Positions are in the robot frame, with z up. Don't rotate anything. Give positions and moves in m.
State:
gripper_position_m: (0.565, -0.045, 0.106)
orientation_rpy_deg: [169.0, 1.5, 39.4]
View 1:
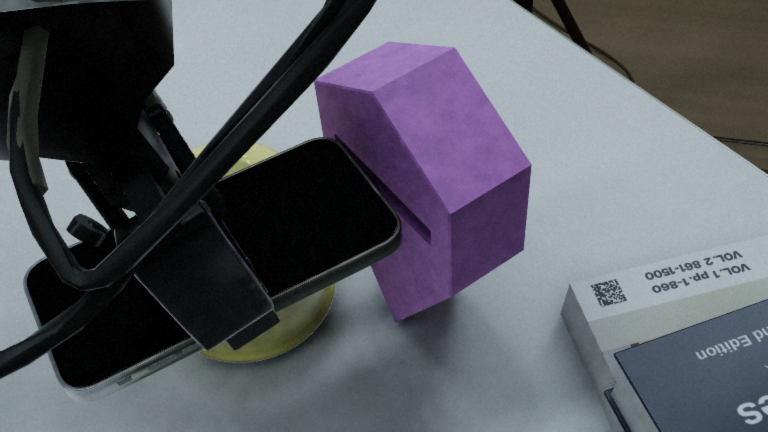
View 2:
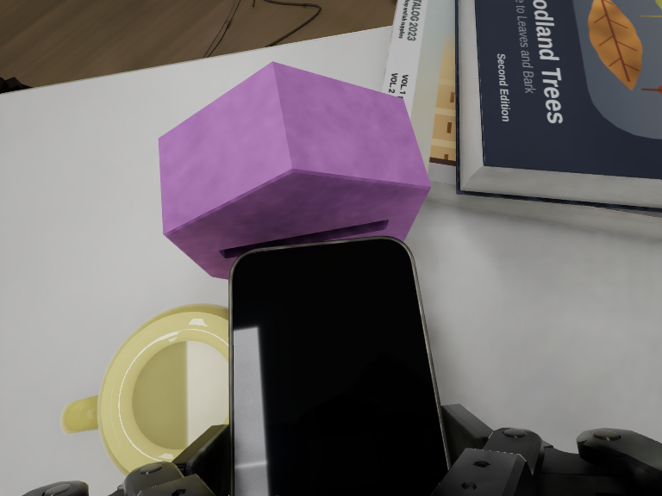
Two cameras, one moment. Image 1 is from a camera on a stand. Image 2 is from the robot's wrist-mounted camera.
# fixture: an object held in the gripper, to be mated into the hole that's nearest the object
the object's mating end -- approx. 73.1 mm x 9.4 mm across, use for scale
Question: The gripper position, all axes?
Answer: (0.565, -0.045, 0.106)
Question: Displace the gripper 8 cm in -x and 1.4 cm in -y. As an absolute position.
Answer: (0.485, -0.059, 0.106)
